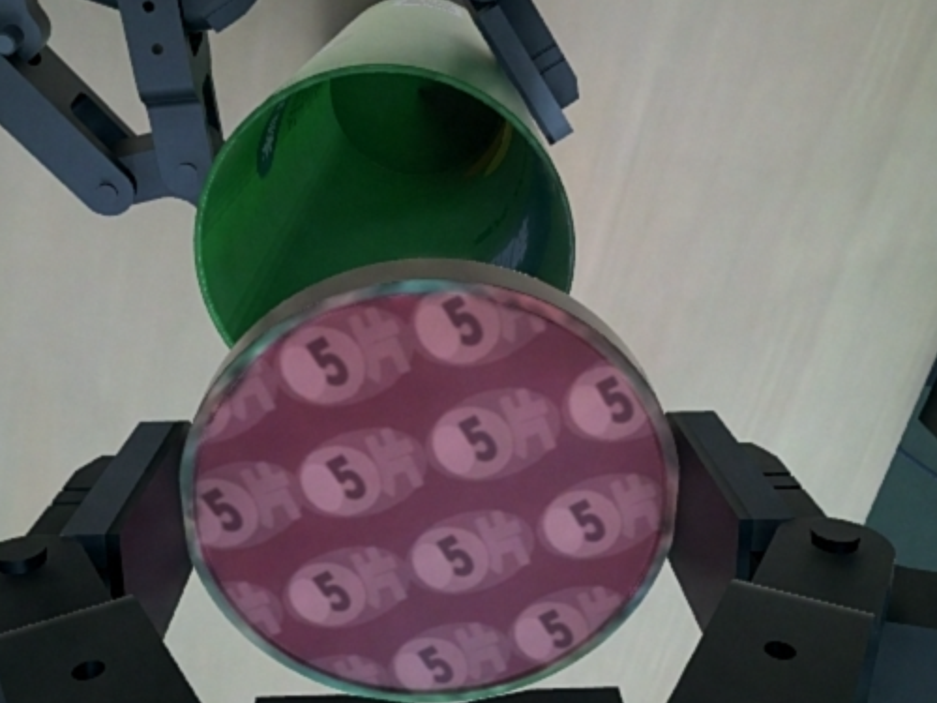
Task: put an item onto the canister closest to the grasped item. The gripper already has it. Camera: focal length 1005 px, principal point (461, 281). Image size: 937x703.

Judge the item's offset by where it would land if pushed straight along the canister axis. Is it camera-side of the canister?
No.
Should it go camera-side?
Yes.
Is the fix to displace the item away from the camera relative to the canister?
No
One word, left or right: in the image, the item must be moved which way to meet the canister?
left
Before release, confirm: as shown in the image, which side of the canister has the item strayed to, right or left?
Right
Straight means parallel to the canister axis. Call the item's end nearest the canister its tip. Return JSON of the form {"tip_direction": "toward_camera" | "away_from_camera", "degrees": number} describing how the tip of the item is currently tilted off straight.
{"tip_direction": "toward_camera", "degrees": 2.3}
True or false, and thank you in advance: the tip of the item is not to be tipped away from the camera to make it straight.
False
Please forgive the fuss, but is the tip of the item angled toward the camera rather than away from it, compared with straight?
Yes
